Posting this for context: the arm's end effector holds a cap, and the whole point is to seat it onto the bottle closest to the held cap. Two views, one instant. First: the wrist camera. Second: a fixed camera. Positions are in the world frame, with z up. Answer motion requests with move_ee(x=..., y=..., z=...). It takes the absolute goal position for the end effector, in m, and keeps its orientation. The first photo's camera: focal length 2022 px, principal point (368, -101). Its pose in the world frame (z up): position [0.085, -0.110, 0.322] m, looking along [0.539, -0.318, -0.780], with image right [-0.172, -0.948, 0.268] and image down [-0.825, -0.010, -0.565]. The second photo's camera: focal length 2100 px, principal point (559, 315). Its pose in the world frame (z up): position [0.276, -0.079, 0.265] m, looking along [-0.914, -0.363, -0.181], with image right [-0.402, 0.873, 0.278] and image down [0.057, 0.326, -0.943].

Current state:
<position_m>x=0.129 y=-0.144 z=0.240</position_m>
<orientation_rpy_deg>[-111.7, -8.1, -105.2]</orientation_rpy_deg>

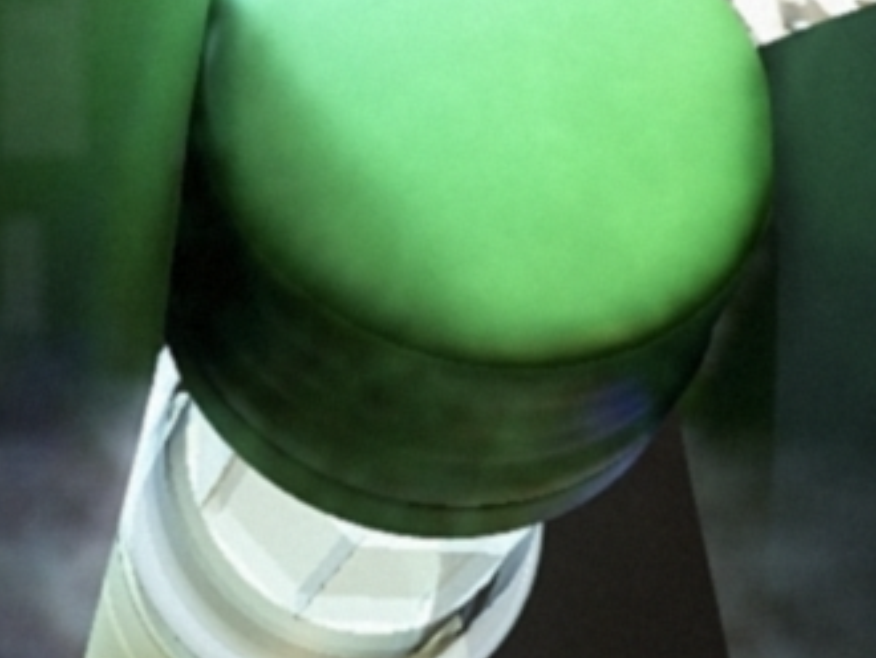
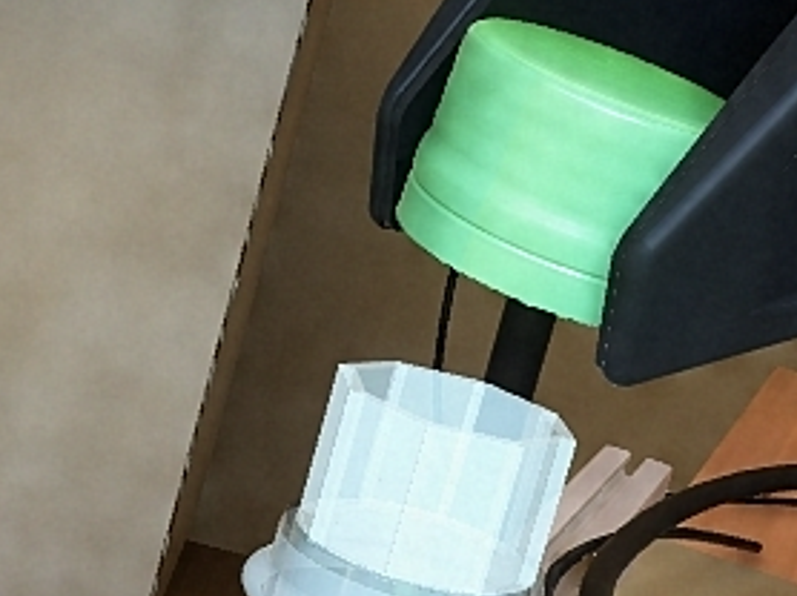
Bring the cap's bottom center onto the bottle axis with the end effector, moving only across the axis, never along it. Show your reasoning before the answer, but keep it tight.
Now at x=0.129 y=-0.144 z=0.240
Move by x=0.000 y=-0.004 z=0.000
x: 0.129 + 0.000 = 0.129
y: -0.144 - 0.004 = -0.148
z: 0.240 + 0.000 = 0.240
Answer: move_ee(x=0.129, y=-0.148, z=0.240)
